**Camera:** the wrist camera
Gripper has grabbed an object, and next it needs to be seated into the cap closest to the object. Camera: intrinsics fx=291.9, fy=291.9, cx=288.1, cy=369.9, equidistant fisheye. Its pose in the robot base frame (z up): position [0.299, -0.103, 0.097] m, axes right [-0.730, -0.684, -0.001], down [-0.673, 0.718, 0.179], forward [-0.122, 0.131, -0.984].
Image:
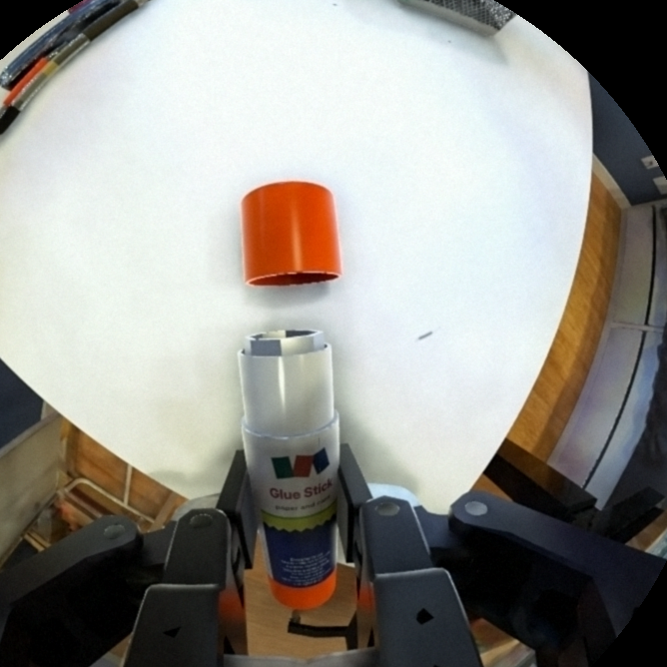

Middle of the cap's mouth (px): (293, 279)
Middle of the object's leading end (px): (283, 334)
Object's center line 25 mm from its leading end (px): (289, 423)
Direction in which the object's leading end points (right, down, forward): [-0.07, -0.97, -0.23]
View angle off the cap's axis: 83°
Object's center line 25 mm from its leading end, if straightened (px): (290, 424)
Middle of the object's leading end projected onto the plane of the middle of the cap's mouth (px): (278, 277)
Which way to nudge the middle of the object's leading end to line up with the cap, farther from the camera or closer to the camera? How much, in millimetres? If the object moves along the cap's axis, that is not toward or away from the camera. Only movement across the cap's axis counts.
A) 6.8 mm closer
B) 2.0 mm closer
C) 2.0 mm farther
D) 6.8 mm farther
D
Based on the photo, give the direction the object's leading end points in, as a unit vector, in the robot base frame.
[0.73, -0.68, 0.05]
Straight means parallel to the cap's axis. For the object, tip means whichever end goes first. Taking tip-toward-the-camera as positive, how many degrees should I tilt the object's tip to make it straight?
-3 degrees
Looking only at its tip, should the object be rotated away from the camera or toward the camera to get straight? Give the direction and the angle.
Away from the camera, 3°
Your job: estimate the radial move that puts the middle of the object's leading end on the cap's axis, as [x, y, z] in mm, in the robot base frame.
[-2.7, -2.9, -6.8]
